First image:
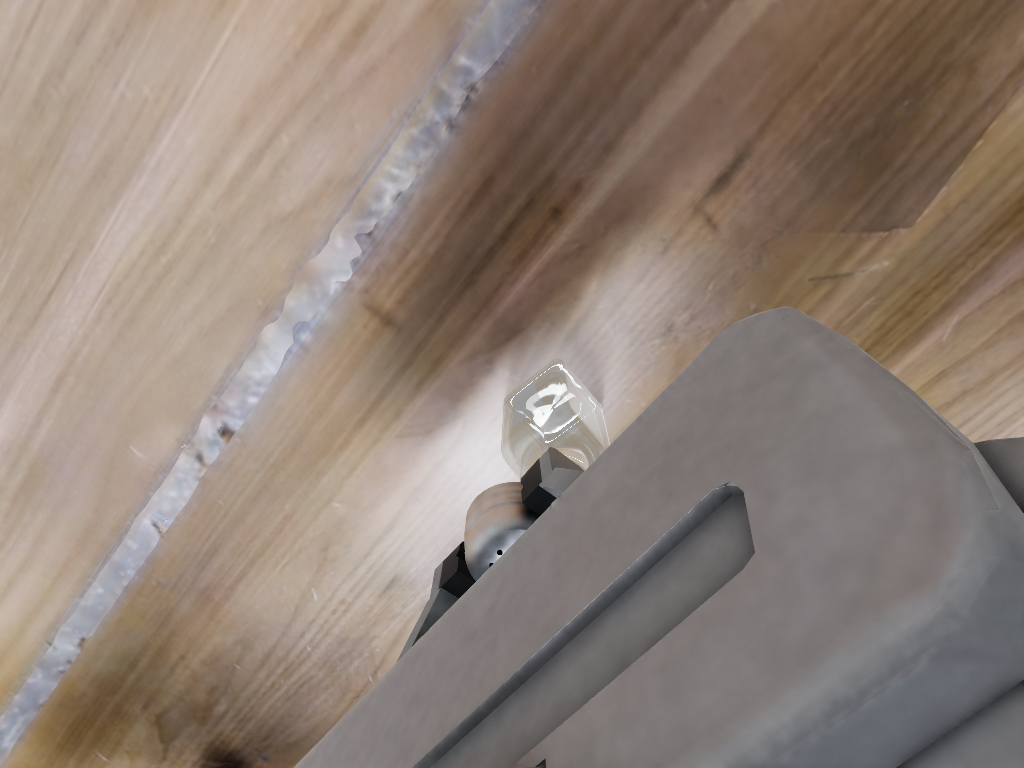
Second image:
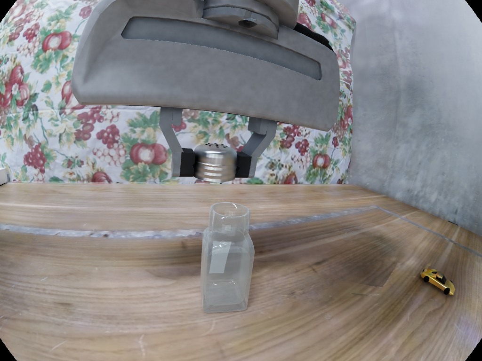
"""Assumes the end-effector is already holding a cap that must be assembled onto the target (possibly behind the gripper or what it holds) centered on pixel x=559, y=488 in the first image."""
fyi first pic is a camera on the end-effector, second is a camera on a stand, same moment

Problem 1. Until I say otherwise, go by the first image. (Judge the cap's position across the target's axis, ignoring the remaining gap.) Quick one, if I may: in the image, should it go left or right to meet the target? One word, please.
right

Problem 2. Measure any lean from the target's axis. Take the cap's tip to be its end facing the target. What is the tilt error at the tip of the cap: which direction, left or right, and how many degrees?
Left, 3°

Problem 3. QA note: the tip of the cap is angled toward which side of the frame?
Left

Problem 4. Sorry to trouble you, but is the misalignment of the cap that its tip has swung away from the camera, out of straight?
No

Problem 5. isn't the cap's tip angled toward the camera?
yes

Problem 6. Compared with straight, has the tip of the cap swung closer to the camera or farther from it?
closer
